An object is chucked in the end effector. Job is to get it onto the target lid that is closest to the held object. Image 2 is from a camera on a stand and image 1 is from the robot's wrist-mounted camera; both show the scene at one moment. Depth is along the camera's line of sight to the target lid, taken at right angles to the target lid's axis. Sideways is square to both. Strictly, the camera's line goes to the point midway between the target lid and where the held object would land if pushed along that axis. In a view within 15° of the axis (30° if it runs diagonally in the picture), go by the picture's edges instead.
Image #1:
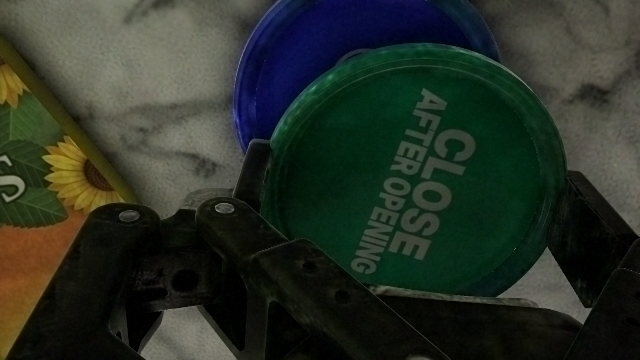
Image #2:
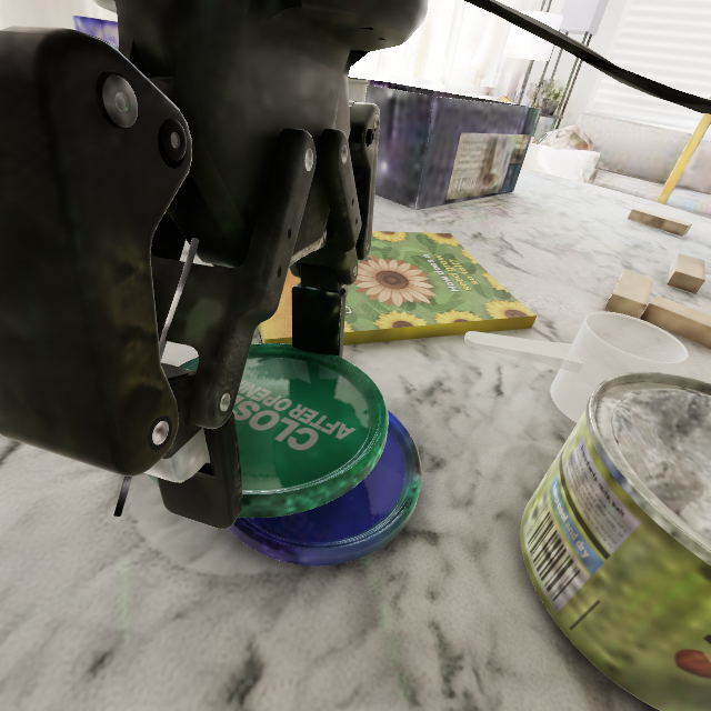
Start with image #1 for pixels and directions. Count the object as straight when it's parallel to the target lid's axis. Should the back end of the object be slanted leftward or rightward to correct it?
It should be slanted rightward.
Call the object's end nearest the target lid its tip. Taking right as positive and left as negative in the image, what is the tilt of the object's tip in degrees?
5°
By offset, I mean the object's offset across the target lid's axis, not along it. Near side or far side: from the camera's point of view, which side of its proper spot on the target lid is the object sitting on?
Far side
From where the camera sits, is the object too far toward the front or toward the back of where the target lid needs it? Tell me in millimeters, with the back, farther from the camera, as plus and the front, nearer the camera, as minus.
+20.2 mm
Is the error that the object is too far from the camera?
Yes
